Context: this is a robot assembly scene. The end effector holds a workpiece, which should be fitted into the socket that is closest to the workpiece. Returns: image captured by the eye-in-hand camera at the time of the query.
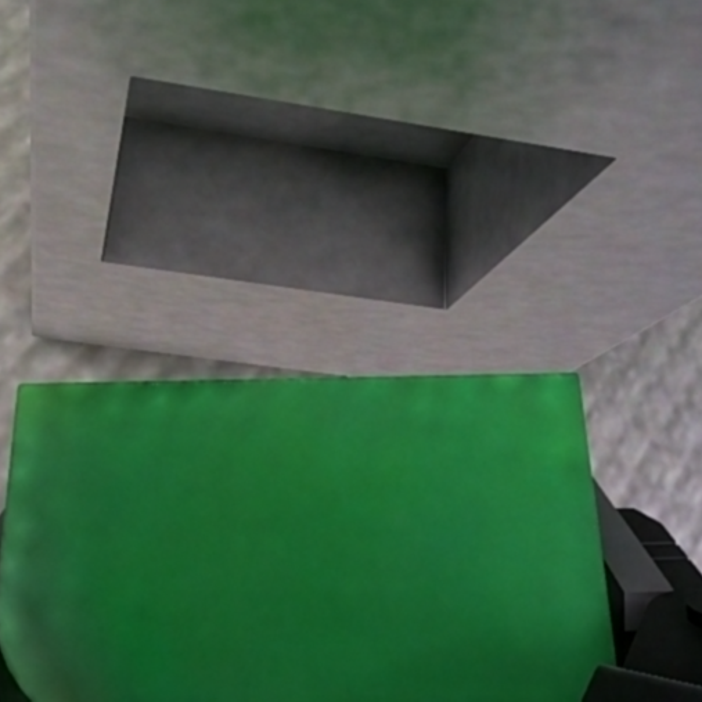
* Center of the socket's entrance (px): [321, 217]
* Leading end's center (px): [304, 435]
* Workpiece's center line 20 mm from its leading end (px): [306, 591]
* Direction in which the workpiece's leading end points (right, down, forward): [-0.01, -0.90, 0.43]
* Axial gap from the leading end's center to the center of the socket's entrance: 32.9 mm
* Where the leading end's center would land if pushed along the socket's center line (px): [317, 218]
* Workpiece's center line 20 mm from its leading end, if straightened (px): [294, 590]
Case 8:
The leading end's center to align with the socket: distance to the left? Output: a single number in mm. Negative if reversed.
-0.6
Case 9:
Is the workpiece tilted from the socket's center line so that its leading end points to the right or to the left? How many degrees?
4 degrees left
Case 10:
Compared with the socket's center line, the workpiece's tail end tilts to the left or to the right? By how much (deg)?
4 degrees right
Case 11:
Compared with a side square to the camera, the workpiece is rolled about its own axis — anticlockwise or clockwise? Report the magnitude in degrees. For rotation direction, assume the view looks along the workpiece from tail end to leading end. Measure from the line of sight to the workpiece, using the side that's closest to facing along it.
2 degrees anticlockwise
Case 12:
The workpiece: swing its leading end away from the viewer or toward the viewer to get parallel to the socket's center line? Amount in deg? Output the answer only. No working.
1 degree away
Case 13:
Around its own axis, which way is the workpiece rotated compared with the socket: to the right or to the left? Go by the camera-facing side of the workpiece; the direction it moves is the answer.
Left
